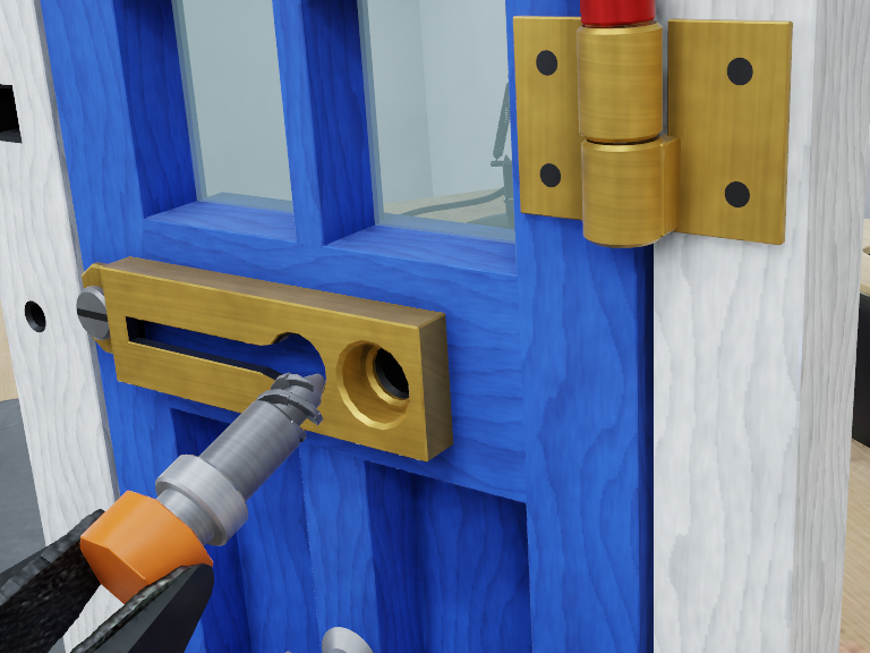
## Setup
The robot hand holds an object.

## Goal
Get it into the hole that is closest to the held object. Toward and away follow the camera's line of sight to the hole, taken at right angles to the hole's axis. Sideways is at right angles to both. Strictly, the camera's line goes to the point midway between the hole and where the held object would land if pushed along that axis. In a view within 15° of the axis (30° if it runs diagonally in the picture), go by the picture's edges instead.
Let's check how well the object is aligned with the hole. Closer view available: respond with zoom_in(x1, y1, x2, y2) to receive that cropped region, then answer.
zoom_in(160, 220, 540, 600)
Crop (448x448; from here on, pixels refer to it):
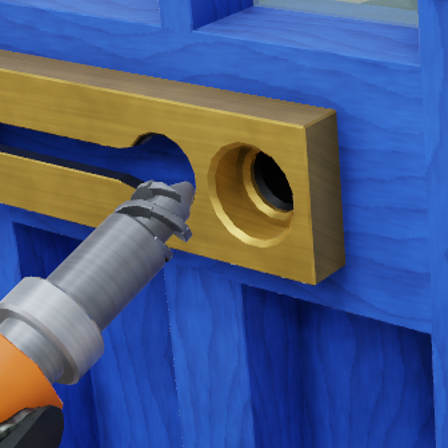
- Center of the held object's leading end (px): (190,185)
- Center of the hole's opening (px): (251,194)
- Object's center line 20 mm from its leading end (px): (111,266)
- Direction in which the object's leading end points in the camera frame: [0.58, -0.62, 0.53]
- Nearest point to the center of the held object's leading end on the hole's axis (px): (184,231)
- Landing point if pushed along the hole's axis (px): (257,150)
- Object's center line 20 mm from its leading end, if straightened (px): (107,229)

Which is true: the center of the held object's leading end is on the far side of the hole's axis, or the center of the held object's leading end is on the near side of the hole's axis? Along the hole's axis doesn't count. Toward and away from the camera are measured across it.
Near side

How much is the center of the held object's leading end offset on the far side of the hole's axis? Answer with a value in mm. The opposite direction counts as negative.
-6.5

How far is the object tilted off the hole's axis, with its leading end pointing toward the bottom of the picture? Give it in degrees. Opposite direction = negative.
-16

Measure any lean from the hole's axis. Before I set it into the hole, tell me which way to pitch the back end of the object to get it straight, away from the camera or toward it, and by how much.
Toward the camera by 15°

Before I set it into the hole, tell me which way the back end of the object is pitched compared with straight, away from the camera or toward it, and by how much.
Away from the camera by 15°
